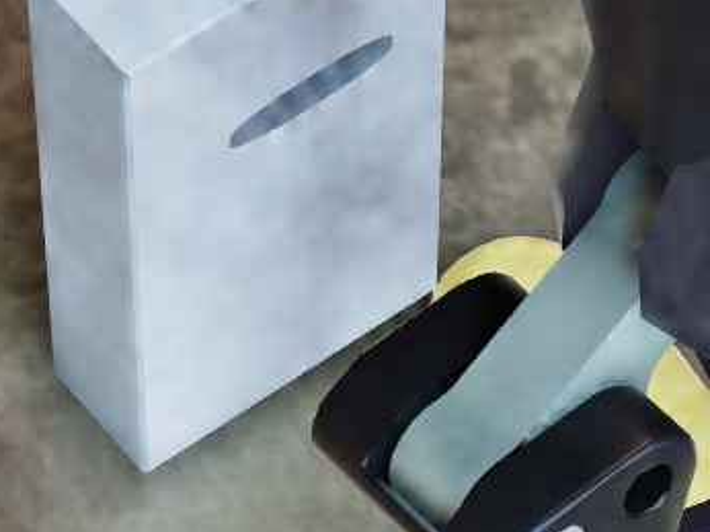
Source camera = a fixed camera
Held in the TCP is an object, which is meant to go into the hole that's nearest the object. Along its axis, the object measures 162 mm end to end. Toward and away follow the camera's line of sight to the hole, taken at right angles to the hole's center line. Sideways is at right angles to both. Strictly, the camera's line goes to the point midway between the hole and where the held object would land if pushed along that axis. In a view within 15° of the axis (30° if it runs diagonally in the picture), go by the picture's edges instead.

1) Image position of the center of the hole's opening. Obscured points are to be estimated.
(311, 91)
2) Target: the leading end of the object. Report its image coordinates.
(466, 256)
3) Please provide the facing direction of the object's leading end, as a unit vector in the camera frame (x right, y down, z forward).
[-0.55, -0.64, 0.53]
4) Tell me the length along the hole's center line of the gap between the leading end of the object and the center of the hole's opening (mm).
26
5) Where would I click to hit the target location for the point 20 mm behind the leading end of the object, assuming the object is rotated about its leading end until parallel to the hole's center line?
(580, 377)
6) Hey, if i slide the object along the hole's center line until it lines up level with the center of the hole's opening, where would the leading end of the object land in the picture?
(324, 105)
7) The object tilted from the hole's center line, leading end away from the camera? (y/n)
yes
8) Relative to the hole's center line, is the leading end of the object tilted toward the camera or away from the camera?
away
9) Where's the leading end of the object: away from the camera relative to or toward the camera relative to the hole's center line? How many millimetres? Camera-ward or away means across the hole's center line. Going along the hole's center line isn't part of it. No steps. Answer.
5 mm away
